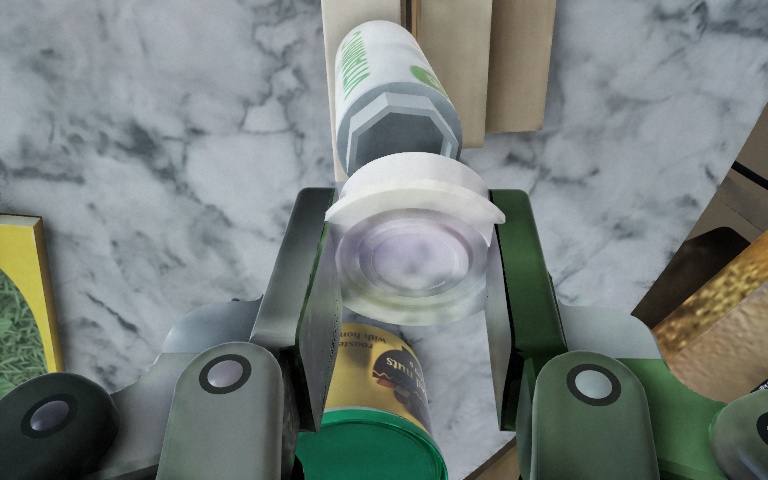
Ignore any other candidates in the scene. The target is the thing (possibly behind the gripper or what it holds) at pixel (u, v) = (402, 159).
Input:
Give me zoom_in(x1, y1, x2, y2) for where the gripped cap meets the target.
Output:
zoom_in(260, 0, 570, 310)
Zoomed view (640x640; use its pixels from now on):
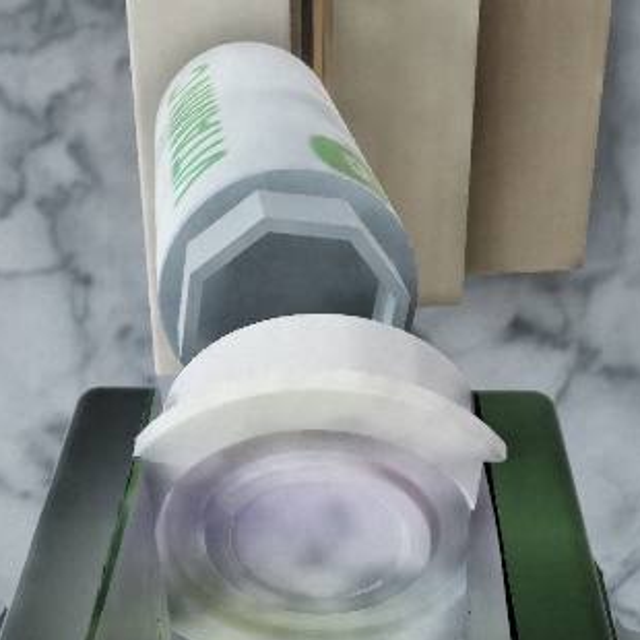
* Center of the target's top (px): (294, 328)
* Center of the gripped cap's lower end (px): (320, 438)
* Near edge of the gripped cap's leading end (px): (279, 312)
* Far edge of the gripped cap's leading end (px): (355, 544)
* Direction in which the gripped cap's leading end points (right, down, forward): [0.06, -0.72, 0.69]
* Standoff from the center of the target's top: 18 mm
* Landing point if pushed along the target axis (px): (299, 356)
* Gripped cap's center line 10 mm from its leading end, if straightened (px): (335, 494)

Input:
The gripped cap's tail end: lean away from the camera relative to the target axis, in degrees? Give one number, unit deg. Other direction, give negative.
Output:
+14

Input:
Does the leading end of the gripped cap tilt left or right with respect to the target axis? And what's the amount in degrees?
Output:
Right, 11 degrees

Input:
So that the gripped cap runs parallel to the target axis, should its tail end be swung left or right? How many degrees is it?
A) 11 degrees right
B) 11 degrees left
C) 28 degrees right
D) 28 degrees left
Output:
A

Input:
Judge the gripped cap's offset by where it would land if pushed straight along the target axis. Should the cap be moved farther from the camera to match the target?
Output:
No
